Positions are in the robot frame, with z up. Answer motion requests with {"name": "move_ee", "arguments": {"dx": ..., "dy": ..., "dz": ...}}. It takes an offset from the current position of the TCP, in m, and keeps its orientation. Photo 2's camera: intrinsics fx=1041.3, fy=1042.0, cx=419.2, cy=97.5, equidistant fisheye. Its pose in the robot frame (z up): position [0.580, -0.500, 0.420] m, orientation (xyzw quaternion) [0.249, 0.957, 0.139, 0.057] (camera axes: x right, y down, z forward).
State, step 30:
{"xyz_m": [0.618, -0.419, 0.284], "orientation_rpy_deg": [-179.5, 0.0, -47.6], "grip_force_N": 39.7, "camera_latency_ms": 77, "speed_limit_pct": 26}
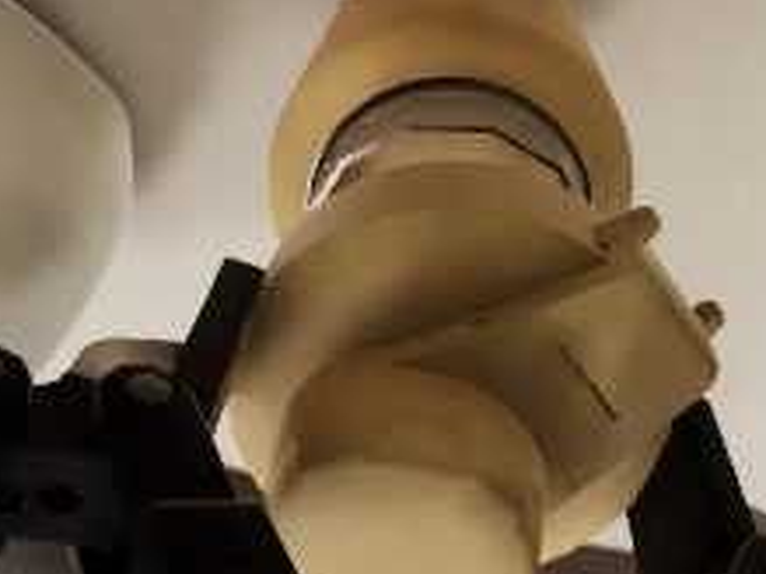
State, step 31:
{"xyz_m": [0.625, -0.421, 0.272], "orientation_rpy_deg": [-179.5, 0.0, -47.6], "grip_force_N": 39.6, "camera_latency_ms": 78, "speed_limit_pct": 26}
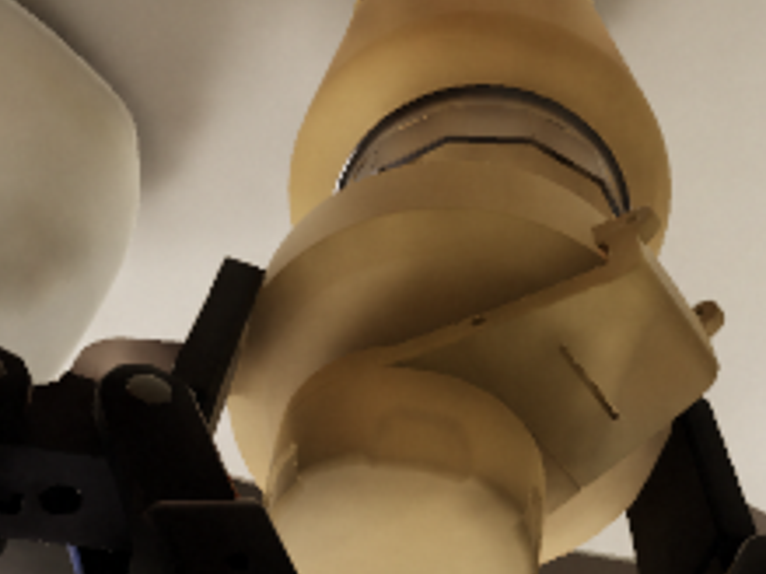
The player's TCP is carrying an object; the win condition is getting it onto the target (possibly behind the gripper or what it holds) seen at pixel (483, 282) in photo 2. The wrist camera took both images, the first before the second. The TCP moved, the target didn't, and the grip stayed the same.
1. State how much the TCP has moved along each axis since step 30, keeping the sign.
[0.007, -0.002, -0.012]
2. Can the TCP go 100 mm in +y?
{"name": "move_ee", "arguments": {"dx": 0.000, "dy": 0.100, "dz": 0.000}}
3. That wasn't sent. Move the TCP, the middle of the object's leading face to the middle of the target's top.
{"name": "move_ee", "arguments": {"dx": -0.003, "dy": 0.006, "dz": -0.032}}
